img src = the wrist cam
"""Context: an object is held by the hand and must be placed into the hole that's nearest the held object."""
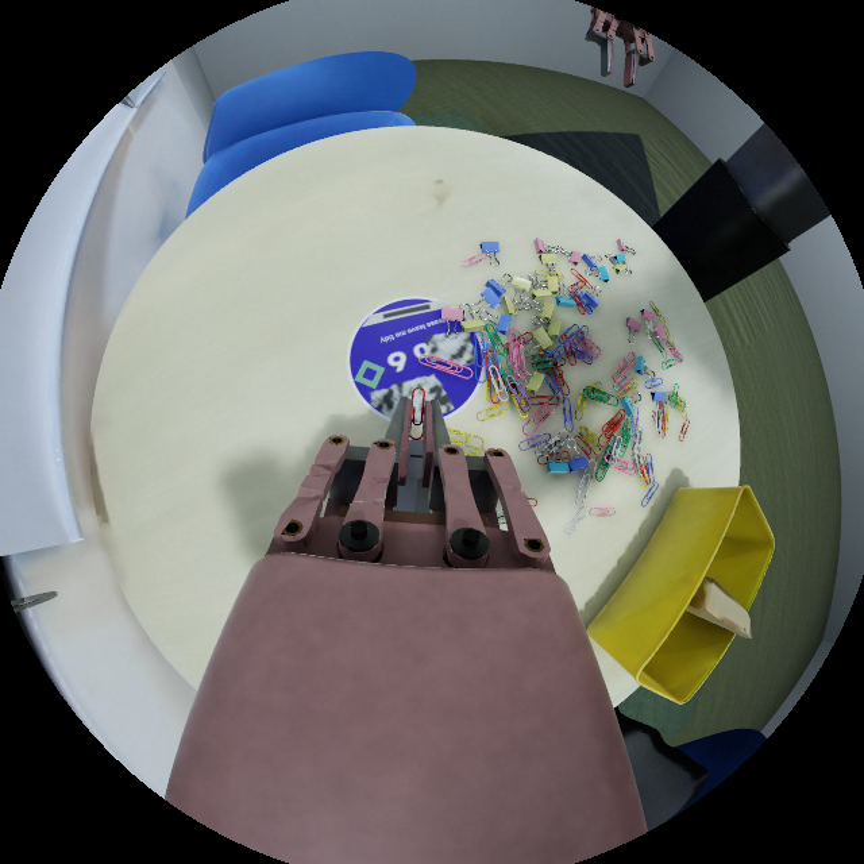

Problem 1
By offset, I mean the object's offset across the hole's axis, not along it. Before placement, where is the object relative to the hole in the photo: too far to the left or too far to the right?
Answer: It's too far to the left.
